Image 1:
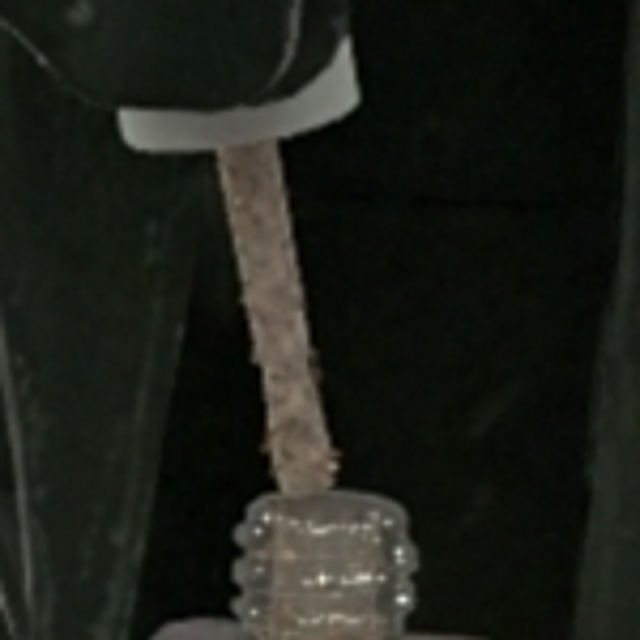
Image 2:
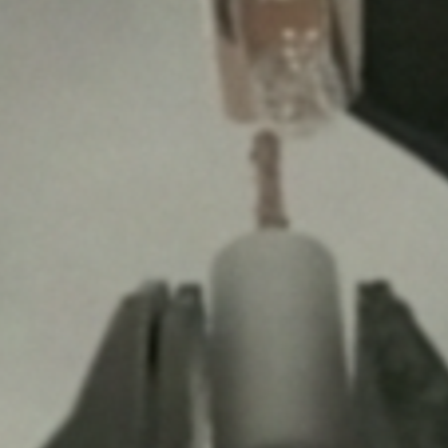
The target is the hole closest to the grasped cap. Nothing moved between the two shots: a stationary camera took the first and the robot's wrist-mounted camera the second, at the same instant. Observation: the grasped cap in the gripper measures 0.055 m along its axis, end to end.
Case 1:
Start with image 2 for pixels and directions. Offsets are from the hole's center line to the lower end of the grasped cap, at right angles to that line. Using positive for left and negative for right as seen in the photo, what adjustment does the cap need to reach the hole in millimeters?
-5 mm

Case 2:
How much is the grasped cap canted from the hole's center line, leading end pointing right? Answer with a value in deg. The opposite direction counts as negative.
4

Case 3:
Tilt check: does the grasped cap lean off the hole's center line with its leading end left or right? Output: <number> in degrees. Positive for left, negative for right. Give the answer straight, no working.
-4

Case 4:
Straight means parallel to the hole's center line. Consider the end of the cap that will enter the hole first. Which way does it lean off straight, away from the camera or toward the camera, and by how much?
Away from the camera, 10°

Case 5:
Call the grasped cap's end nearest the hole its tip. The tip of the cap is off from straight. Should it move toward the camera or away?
toward
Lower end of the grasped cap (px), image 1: [313, 494]
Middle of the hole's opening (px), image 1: [326, 510]
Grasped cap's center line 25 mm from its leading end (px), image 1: [246, 119]
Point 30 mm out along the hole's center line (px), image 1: [337, 58]
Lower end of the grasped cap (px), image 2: [264, 138]
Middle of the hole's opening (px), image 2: [303, 118]
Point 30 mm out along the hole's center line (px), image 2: [343, 312]
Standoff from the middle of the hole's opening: 2 mm
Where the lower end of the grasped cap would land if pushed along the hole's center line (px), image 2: [262, 124]
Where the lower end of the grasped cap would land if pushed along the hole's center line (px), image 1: [312, 531]

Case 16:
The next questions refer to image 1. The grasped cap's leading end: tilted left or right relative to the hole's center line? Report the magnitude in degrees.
Right, 11 degrees

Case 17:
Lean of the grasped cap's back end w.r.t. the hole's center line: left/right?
Left
